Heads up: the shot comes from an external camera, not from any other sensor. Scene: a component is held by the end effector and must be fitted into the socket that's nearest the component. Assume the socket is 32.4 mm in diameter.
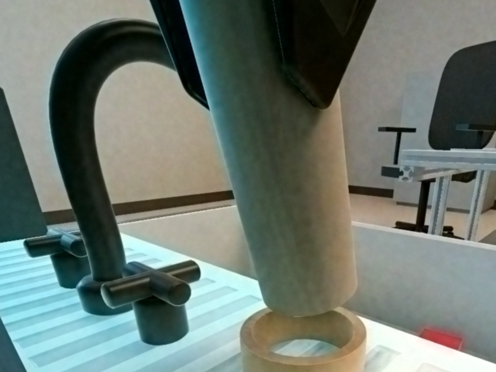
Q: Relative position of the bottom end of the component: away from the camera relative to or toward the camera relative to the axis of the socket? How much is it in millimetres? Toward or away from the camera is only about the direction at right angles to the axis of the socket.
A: 0 mm
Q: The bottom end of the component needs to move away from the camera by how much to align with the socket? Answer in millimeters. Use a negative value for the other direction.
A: 0
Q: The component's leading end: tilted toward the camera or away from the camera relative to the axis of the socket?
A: Away
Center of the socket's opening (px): [303, 327]
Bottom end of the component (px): [309, 288]
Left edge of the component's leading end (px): [263, 295]
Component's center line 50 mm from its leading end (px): [275, 101]
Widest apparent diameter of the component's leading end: 96 px
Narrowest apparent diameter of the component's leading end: 49 px
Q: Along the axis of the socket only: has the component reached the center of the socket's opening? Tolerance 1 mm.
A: No
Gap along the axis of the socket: 14 mm
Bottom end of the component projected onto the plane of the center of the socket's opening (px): [309, 327]
